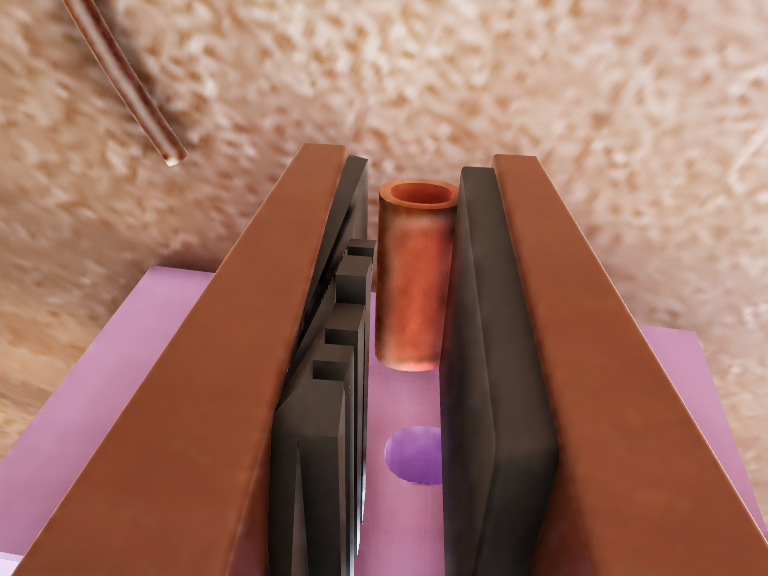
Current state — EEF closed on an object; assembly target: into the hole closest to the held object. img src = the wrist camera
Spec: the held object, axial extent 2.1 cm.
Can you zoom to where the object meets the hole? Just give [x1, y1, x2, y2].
[280, 110, 720, 550]
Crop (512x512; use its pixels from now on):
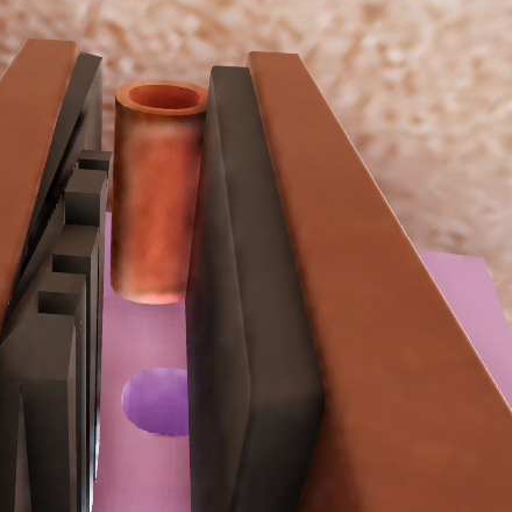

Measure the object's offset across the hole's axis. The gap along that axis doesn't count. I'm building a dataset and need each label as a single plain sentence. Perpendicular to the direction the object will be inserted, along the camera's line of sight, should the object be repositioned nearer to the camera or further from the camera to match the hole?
It should be repositioned nearer to the camera.
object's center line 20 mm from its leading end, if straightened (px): (164, 112)
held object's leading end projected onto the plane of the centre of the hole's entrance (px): (145, 362)

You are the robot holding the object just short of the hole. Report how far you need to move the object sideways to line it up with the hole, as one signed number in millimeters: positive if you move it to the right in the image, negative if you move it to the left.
+3 mm
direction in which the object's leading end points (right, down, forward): [-0.03, 0.83, 0.55]
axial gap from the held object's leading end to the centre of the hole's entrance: 13 mm
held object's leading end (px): (151, 281)
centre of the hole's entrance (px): (169, 400)

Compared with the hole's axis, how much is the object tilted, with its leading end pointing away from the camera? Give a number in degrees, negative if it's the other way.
-5

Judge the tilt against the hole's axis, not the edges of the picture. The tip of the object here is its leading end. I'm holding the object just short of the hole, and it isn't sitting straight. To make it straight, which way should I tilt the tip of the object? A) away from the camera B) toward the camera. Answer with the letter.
A

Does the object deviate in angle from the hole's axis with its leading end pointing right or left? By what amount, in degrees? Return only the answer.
0 degrees
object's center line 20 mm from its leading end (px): (164, 103)
